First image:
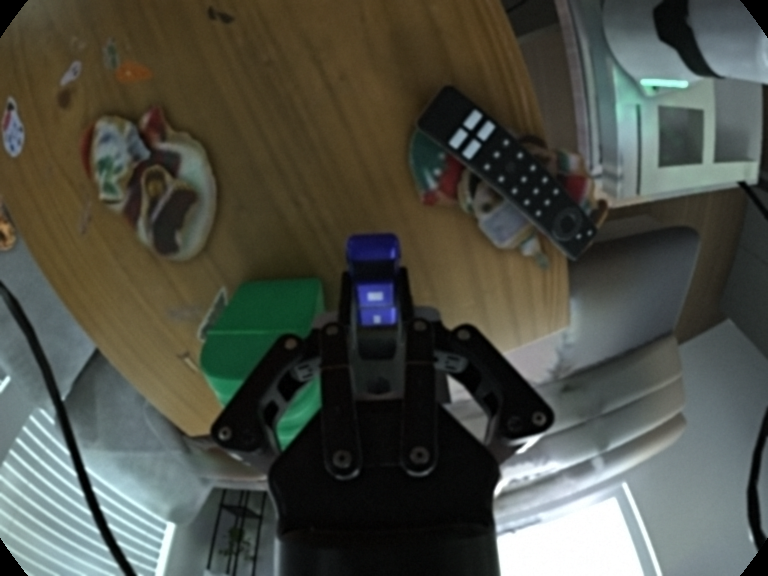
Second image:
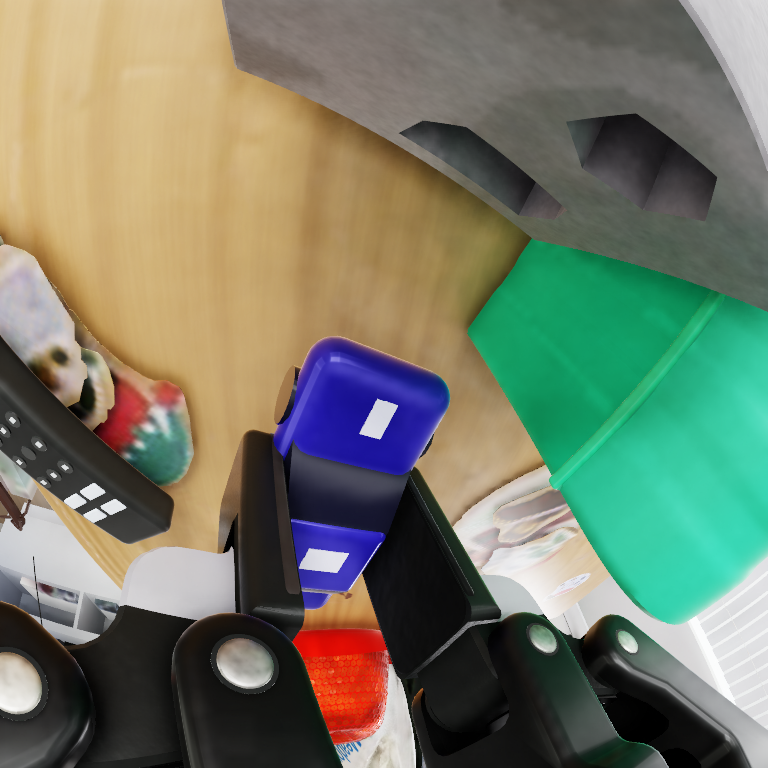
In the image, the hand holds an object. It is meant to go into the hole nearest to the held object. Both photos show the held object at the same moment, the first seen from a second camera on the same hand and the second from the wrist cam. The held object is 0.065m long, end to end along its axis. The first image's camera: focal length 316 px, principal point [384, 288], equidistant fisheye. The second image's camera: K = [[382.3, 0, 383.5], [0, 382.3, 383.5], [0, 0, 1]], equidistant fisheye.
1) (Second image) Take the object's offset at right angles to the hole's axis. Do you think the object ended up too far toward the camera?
Yes
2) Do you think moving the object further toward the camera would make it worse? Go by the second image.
Yes
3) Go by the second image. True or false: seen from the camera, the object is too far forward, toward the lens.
True
